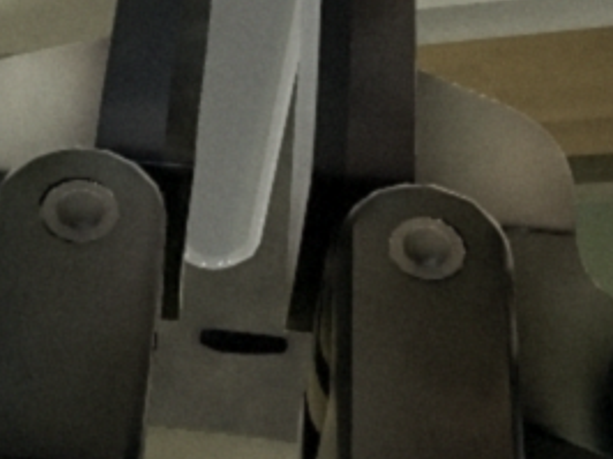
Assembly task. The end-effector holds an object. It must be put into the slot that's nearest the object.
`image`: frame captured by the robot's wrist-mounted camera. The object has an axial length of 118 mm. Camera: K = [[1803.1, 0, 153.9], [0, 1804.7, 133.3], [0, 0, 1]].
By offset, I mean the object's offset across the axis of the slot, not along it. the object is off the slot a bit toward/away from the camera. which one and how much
toward, 3 mm
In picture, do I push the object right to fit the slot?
Yes
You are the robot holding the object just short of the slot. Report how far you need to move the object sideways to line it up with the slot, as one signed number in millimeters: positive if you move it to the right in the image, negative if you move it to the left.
+6 mm
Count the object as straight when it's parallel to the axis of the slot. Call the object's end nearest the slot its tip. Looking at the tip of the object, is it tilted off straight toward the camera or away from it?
Toward
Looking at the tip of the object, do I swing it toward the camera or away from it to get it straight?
Away
